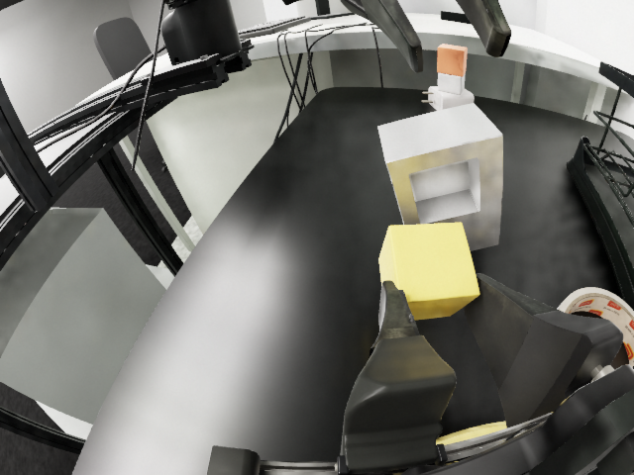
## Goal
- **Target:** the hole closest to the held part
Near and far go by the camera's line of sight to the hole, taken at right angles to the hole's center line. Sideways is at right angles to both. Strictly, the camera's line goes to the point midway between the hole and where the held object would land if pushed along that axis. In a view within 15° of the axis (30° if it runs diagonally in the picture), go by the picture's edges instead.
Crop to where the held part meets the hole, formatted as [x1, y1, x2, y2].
[260, 120, 540, 400]
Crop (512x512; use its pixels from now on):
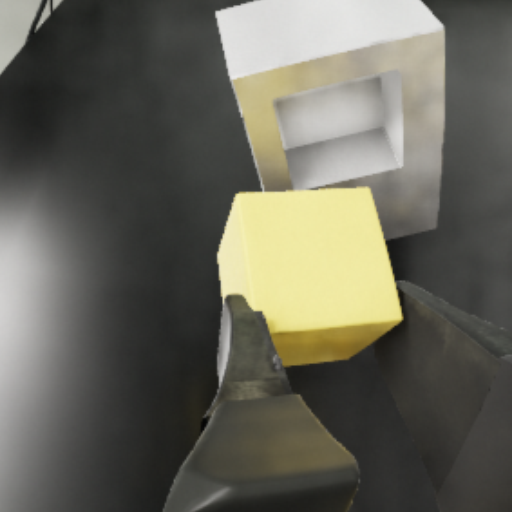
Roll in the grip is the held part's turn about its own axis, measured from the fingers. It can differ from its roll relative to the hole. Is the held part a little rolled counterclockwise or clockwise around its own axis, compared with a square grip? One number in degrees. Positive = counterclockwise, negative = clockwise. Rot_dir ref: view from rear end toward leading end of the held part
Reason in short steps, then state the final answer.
Across its leading end, its midline runs from (224, 225) to (348, 218)
Square in the fingers, that would run from (225, 225) to (348, 219)
So it's rolled about 1° counterclockwise
Answer: 1
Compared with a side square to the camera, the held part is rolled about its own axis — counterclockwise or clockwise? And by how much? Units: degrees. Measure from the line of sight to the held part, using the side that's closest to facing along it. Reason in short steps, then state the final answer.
Across its leading end, its midline runs from (224, 225) to (348, 218)
Square to the camera, that would run from (225, 235) to (352, 208)
So it's rolled about 20° clockwise
Answer: 20° clockwise
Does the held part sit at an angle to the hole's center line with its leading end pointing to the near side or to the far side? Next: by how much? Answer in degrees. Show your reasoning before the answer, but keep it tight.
If it were straight, the held part would be seen about 49° from end-on
It's seen about 65° from end-on
Its rear end leans 65 - 49 = 16° to the far side, so its leading end points to the near side
Answer: 16° to the near side
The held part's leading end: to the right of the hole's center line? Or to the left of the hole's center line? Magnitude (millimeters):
21.9 mm left
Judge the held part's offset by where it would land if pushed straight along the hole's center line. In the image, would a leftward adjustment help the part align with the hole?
No
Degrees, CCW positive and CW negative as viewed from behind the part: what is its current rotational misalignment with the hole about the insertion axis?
-20°
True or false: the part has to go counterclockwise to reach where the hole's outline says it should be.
True.
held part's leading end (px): (289, 222)
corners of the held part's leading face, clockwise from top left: (235, 190), (371, 185), (329, 246), (216, 253)
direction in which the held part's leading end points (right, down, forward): [-0.03, -0.88, 0.48]
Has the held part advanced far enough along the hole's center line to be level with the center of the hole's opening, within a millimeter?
no
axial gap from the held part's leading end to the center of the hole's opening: 25.6 mm
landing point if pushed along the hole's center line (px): (274, 157)
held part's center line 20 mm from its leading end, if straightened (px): (301, 284)
